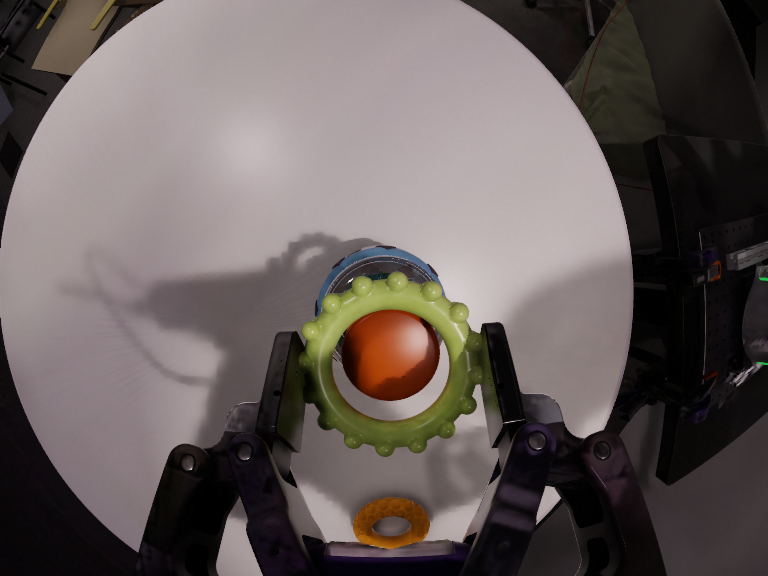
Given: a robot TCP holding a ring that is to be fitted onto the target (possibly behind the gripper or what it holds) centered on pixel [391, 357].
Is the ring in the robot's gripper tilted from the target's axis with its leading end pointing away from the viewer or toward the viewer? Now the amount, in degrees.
away, 2°
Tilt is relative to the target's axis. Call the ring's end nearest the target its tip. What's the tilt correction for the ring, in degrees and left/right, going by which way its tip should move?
3° left
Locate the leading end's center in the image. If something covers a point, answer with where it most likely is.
(391, 362)
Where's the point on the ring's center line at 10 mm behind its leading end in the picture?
(390, 370)
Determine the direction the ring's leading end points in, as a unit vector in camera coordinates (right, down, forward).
[0.03, -0.04, 1.00]
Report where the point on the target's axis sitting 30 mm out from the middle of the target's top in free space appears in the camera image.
(396, 382)
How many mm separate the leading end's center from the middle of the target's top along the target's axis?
8 mm
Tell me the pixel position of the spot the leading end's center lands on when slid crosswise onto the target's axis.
(392, 362)
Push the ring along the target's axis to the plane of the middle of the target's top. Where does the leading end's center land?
(390, 357)
